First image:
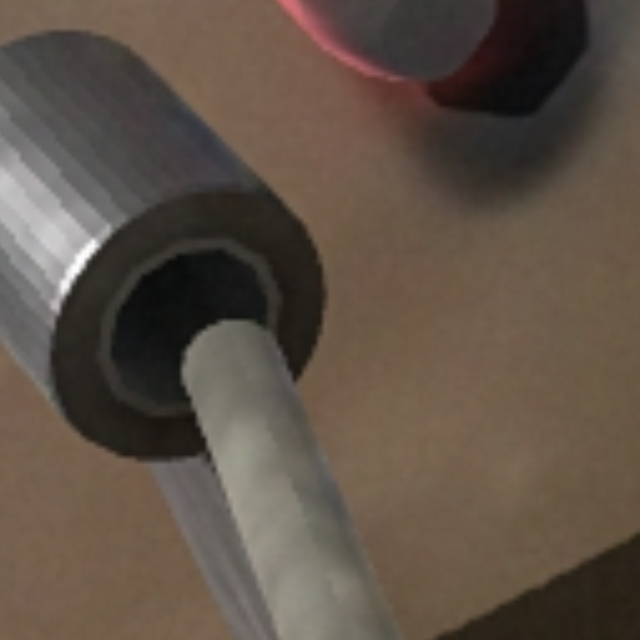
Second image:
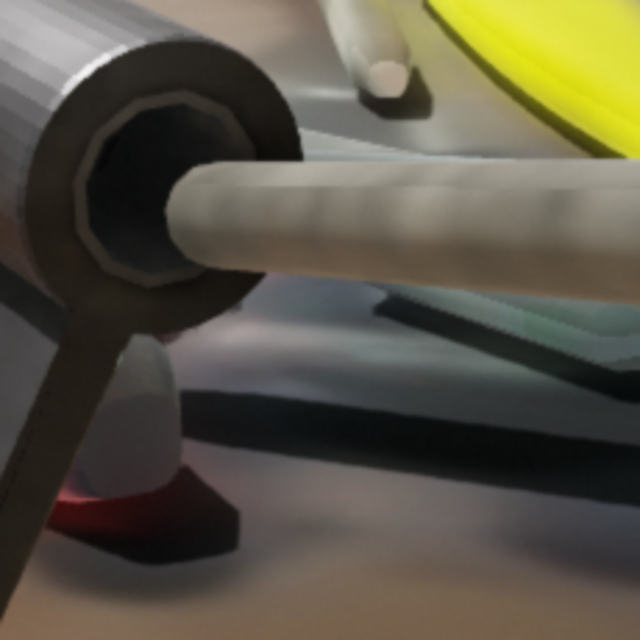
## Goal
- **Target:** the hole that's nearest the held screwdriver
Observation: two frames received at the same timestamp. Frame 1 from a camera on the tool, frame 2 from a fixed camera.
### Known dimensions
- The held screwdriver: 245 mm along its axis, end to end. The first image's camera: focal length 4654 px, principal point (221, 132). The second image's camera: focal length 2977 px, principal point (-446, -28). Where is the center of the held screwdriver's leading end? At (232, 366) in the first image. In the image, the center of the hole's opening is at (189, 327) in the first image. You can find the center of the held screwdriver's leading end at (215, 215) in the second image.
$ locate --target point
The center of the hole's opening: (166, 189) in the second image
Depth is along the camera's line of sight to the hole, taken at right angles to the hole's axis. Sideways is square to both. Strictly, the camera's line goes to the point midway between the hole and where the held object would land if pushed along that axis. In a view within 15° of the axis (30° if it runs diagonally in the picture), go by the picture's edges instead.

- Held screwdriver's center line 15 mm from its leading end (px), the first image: (283, 494)
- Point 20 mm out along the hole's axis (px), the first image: (362, 519)
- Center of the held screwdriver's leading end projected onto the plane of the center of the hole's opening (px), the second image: (171, 189)
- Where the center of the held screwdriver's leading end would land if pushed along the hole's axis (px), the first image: (194, 323)
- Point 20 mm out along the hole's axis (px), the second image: (371, 309)
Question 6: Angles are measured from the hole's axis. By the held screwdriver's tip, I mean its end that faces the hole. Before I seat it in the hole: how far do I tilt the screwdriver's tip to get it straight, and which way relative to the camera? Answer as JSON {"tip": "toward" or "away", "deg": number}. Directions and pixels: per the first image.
{"tip": "toward", "deg": 14}
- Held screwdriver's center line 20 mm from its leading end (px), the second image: (387, 221)
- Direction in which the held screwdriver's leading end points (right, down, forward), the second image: [-0.15, 0.07, 0.99]
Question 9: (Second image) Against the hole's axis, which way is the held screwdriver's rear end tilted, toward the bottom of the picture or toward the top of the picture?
Up
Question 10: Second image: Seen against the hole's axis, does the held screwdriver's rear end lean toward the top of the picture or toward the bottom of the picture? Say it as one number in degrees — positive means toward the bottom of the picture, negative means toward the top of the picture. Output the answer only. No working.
-10
